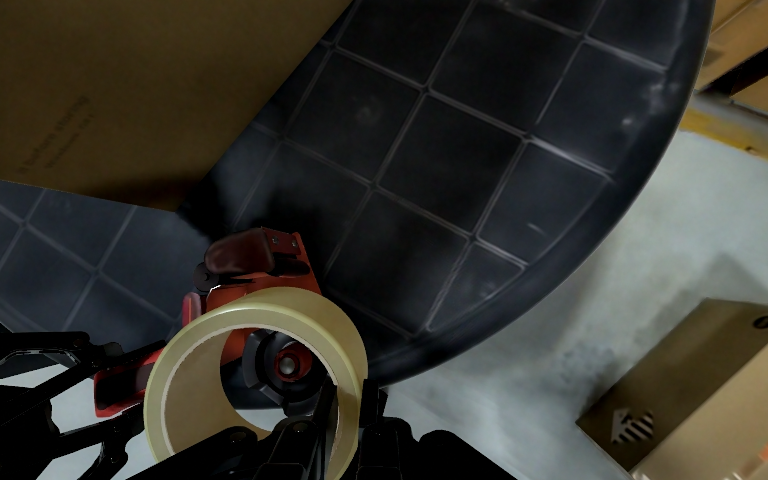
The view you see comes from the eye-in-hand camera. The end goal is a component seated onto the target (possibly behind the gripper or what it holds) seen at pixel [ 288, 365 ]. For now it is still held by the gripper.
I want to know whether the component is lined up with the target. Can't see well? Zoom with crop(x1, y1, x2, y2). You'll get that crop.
crop(130, 180, 430, 480)
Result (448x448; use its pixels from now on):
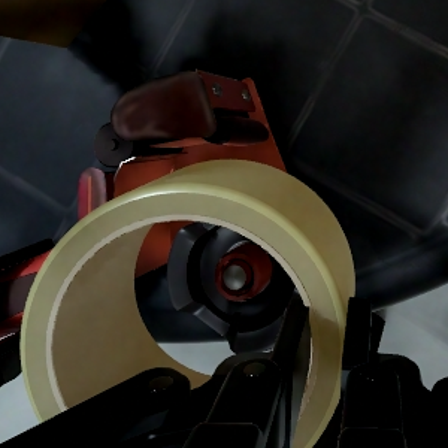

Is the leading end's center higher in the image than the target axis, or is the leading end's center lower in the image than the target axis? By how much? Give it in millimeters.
higher, 7.6 mm

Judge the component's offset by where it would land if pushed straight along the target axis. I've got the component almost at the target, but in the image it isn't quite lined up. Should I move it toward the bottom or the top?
bottom

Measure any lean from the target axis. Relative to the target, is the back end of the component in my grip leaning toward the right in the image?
Yes

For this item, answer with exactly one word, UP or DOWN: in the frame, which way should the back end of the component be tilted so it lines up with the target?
UP
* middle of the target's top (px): [237, 277]
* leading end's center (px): [231, 281]
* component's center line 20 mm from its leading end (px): [214, 305]
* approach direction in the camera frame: [0.12, 0.09, 0.99]
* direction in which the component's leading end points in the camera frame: [-0.01, -0.01, 1.00]
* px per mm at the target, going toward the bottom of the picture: 2.2
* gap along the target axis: 31.7 mm
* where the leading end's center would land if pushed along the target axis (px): [260, 260]
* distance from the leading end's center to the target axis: 13.2 mm
